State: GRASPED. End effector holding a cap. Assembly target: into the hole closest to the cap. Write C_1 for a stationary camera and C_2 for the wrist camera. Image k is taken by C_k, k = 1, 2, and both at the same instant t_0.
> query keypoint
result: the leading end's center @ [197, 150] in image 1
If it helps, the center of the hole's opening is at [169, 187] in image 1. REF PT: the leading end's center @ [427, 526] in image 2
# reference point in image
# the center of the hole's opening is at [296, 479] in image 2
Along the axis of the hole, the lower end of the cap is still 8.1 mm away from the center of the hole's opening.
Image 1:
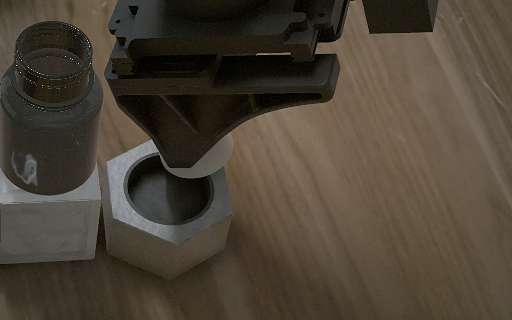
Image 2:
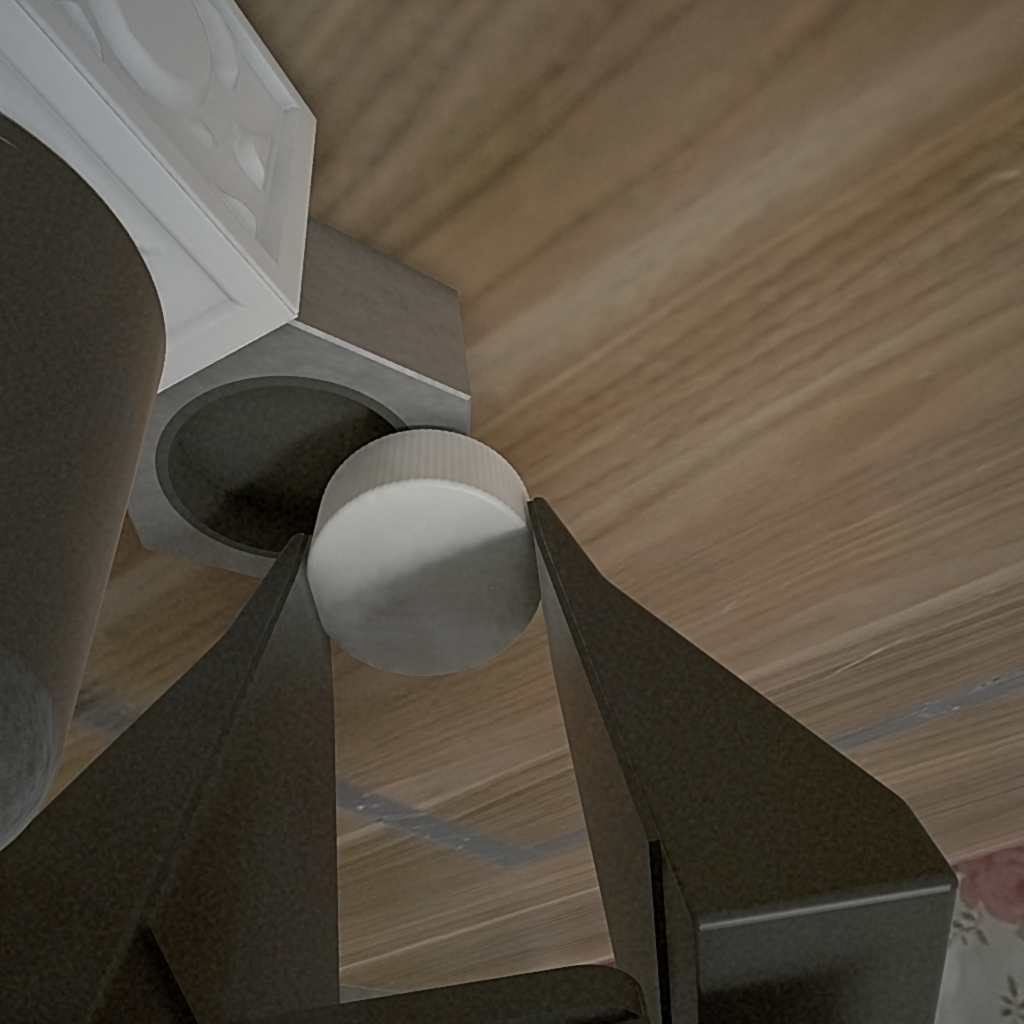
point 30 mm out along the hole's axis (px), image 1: [175, 150]
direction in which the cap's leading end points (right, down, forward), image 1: [0.16, 0.66, 0.74]
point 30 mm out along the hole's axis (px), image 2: [285, 623]
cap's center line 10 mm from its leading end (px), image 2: [426, 557]
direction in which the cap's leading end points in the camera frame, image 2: [-0.08, -0.49, 0.87]
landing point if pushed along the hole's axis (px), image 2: [425, 492]
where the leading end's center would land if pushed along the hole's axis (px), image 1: [195, 160]

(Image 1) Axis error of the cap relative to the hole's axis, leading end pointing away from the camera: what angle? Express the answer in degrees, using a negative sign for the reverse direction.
-2

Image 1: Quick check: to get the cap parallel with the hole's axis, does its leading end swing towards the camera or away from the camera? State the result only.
away

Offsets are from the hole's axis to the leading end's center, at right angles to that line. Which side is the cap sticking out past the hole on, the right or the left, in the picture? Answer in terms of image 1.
right

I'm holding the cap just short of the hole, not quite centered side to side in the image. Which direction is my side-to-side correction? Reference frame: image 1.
Leftward.

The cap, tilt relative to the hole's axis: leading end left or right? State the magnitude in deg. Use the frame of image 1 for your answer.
19° right

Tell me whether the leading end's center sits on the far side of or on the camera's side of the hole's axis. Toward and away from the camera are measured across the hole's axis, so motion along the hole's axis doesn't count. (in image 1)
far side

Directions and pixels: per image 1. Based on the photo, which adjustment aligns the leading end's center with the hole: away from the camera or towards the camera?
towards
